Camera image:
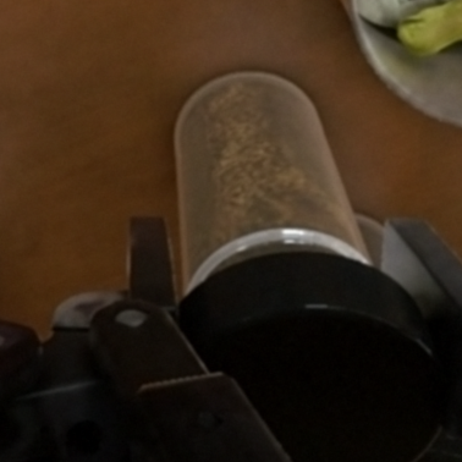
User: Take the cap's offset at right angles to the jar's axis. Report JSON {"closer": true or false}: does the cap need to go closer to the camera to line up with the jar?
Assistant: {"closer": false}
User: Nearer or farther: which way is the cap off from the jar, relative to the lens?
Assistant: Nearer
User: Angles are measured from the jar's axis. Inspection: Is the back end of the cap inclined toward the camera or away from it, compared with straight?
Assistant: The back end is inclined 2° away from the camera.
